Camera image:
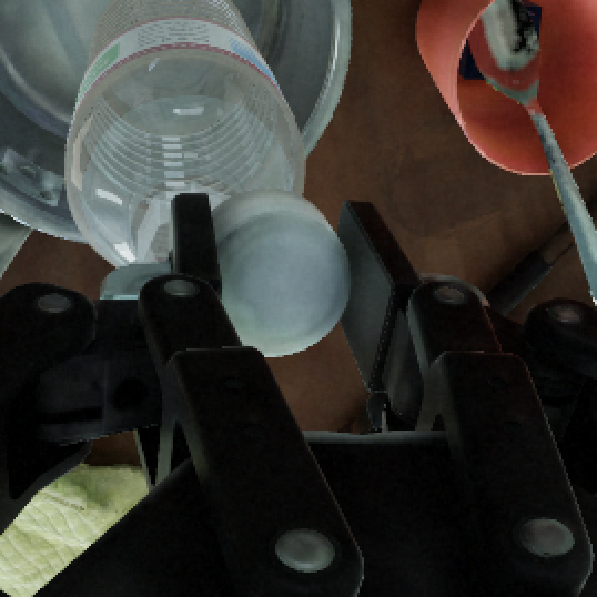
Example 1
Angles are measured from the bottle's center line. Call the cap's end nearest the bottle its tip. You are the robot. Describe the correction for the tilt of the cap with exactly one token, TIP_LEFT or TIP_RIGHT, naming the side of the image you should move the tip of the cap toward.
TIP_RIGHT
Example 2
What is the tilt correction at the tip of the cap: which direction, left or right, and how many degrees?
Right, 3°
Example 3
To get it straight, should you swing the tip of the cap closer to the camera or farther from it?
closer
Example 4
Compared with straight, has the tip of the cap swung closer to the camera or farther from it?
farther
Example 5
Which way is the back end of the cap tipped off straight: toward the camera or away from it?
The back end is tipped toward the camera.
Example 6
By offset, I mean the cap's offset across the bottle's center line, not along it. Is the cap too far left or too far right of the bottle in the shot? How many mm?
Right, 14 mm
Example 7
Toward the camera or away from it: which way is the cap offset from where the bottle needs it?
Toward
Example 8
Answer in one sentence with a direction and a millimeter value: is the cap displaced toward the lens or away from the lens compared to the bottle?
It is displaced 2 mm toward the lens.
